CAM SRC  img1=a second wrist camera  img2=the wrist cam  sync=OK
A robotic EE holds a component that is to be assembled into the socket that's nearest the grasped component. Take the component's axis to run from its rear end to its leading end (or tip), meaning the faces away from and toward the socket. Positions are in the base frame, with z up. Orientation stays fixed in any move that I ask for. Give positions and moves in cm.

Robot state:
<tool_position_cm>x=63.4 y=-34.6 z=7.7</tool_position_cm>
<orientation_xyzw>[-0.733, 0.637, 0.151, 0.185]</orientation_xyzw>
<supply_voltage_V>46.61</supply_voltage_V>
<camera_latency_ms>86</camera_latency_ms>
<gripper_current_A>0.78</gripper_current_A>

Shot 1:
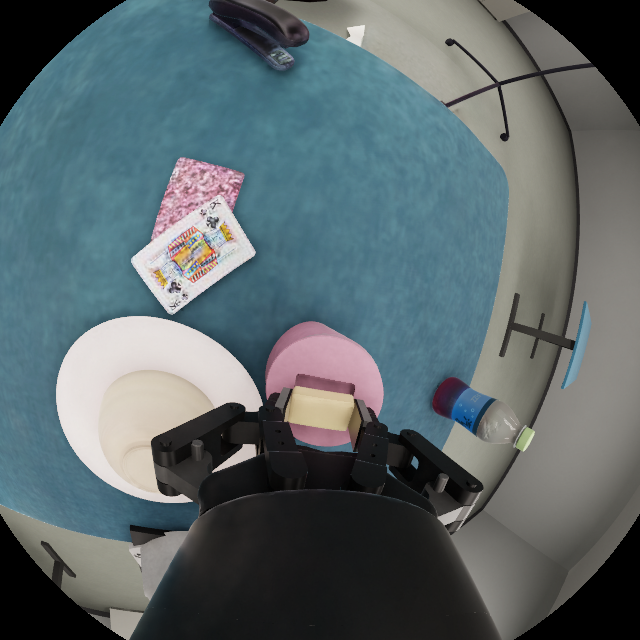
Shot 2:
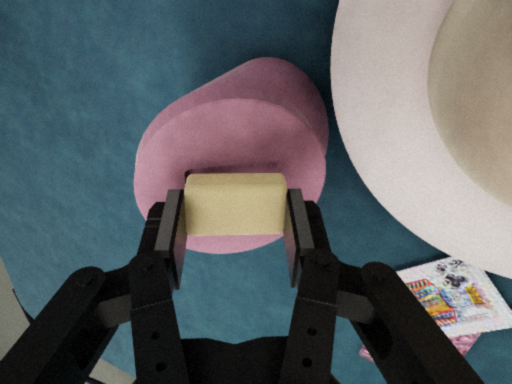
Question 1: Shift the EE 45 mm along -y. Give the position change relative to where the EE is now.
x=0.0 y=-4.5 z=0.0
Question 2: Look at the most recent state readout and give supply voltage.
46.61 V
